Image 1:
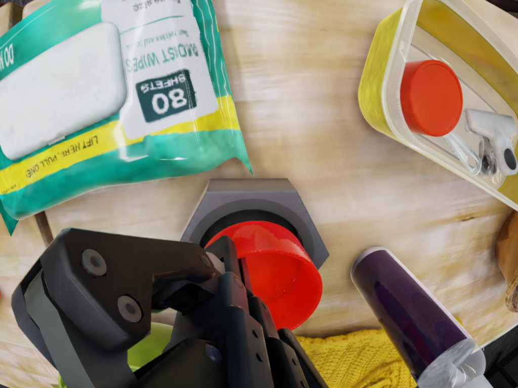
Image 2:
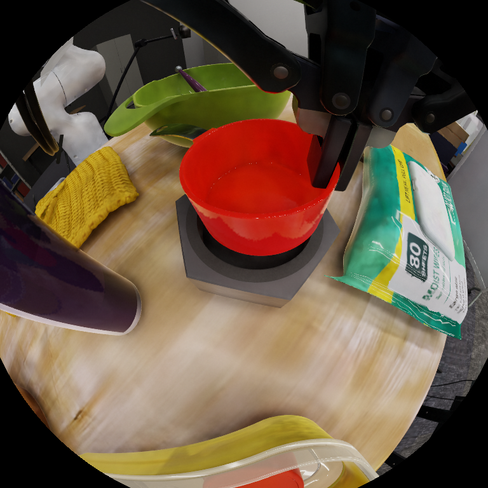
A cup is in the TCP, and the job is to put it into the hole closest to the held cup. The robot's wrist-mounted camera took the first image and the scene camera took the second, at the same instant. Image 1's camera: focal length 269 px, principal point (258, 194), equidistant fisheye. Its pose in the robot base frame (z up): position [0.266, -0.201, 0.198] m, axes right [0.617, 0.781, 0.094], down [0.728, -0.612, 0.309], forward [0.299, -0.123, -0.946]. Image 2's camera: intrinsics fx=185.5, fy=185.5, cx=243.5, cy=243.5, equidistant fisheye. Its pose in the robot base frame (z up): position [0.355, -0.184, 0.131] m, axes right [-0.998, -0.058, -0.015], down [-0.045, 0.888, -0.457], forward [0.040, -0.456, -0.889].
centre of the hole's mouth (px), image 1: (251, 259)
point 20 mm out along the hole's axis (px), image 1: (253, 275)
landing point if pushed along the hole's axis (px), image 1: (250, 255)
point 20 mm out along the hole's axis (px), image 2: (256, 192)
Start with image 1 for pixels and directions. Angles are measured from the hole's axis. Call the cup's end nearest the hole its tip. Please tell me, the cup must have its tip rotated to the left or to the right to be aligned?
To the right.
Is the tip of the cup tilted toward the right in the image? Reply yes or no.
no
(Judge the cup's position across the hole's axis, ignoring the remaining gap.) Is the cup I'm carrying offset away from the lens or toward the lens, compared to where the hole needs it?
It's offset toward the lens.
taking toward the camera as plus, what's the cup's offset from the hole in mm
+3 mm
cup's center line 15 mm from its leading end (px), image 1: (255, 280)
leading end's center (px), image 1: (252, 266)
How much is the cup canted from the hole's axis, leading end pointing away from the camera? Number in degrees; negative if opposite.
-4
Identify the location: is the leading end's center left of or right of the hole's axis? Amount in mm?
0 mm
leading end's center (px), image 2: (261, 201)
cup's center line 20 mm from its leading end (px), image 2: (259, 176)
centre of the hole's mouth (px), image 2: (255, 212)
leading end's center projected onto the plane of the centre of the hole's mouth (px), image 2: (260, 215)
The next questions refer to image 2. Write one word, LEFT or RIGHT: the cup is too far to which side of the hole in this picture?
RIGHT
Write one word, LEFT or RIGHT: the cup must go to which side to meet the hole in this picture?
LEFT
